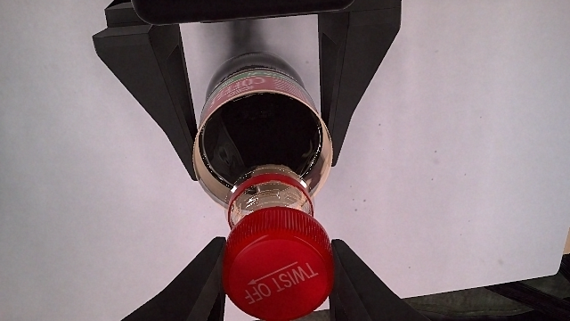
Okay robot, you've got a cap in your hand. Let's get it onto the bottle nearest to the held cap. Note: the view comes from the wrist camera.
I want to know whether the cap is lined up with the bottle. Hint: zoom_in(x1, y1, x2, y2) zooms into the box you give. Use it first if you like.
zoom_in(150, 101, 370, 321)
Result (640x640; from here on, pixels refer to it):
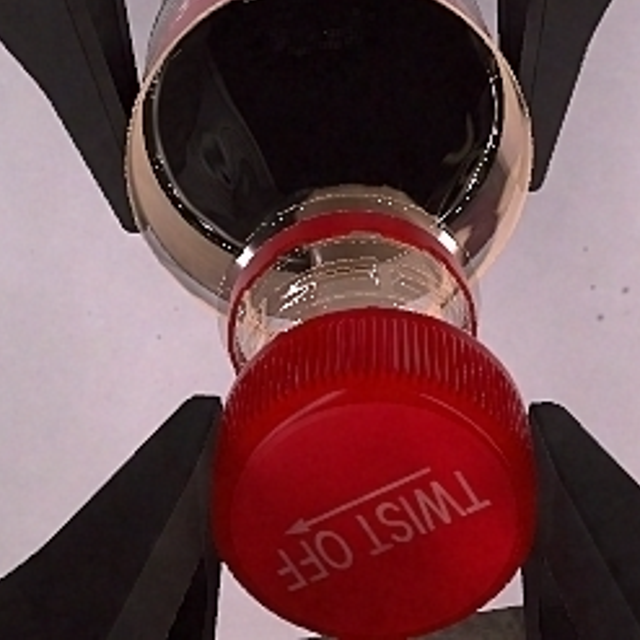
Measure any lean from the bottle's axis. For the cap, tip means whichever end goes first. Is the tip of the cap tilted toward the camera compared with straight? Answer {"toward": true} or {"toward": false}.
{"toward": false}
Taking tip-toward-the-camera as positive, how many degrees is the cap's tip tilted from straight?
-3 degrees
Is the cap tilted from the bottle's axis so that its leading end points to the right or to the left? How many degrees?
5° right
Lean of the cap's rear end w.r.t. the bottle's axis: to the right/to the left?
Left
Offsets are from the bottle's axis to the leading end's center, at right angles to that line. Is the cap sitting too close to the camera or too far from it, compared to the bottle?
Too close
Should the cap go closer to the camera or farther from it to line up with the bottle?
Farther
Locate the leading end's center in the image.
(374, 438)
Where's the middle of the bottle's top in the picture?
(360, 395)
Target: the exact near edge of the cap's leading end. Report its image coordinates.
(357, 304)
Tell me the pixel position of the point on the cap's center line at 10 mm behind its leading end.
(374, 505)
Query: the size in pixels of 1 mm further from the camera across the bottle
7.4
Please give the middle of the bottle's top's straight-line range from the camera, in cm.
13.8 cm
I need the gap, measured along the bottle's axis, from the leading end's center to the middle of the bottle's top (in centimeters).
1.67
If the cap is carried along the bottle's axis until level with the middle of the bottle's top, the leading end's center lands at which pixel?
(361, 342)
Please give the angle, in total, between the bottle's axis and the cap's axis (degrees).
6
